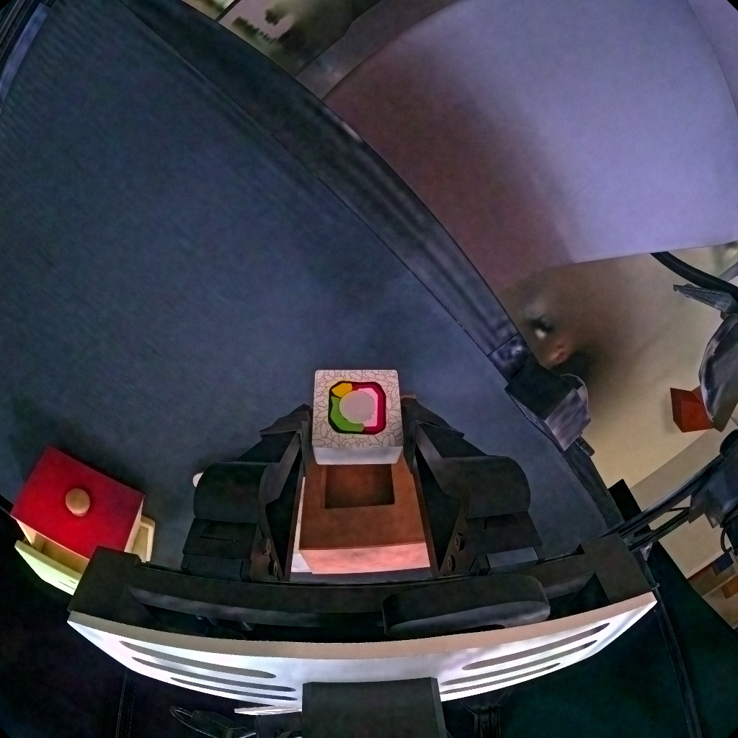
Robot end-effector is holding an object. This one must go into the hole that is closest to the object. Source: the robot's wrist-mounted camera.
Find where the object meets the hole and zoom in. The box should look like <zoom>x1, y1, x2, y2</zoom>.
<zoom>230, 360, 450, 580</zoom>
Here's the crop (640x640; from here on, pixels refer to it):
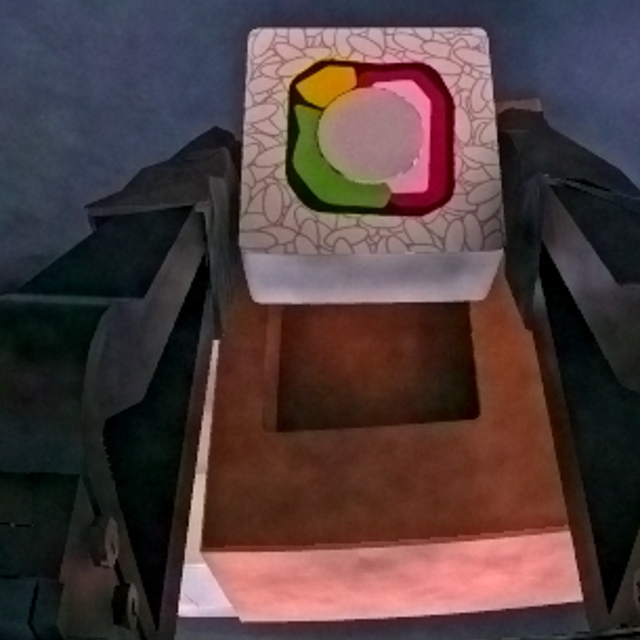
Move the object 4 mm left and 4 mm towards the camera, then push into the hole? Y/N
No. Swing the object's tail end 4 degrees left and 20 degrees away from the camera, pivoting on its leading end. Then make that move, and guide it straight in.
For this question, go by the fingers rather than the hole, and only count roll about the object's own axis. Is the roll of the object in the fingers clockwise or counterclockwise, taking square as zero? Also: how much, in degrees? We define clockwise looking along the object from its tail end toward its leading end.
0 degrees
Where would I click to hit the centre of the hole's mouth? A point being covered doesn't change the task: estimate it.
(368,338)
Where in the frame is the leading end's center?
(367,196)
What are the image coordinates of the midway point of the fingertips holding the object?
(366,147)
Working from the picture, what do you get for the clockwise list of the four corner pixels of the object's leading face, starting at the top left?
(257,97), (472,96), (488,301), (251,304)
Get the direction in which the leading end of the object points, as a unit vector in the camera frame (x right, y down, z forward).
[-0.05, 0.56, 0.83]
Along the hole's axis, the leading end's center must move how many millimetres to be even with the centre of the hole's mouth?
34 mm
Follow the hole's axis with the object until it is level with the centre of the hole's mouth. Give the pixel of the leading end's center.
(386,319)
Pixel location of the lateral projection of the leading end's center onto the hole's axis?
(347,216)
